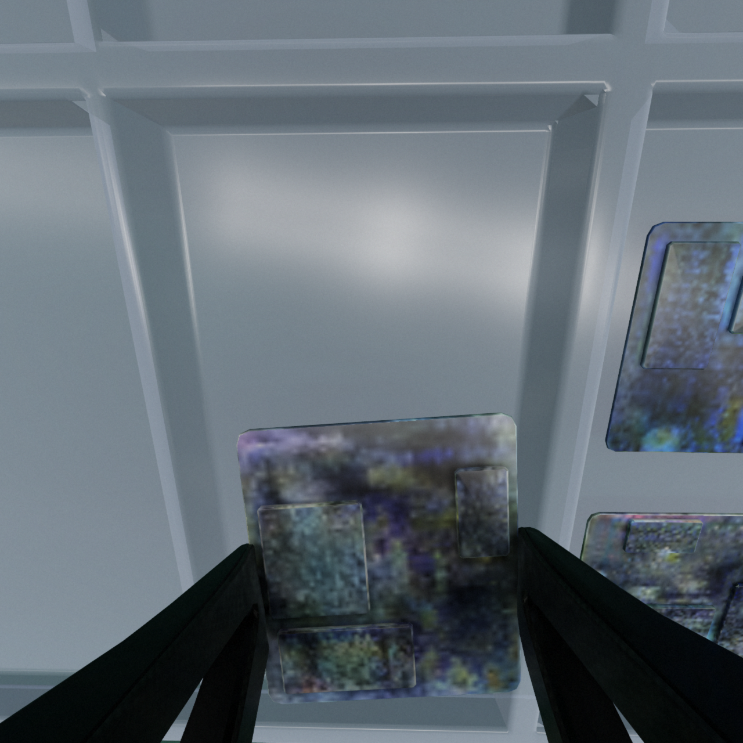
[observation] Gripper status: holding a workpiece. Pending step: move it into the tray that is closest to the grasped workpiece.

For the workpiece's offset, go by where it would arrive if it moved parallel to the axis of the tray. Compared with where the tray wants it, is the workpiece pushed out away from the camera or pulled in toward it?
Pushed out

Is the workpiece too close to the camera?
No.

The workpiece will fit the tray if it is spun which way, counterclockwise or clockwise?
clockwise

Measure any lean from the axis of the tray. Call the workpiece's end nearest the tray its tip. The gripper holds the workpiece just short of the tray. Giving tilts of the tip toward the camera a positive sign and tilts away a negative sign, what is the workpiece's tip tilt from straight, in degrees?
-10°

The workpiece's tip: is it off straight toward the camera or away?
Away, by 10°.

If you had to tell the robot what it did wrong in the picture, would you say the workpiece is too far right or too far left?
I'd say it's too far right.

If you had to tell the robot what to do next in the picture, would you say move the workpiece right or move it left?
I'd say move it left.

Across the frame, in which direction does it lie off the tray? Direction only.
right
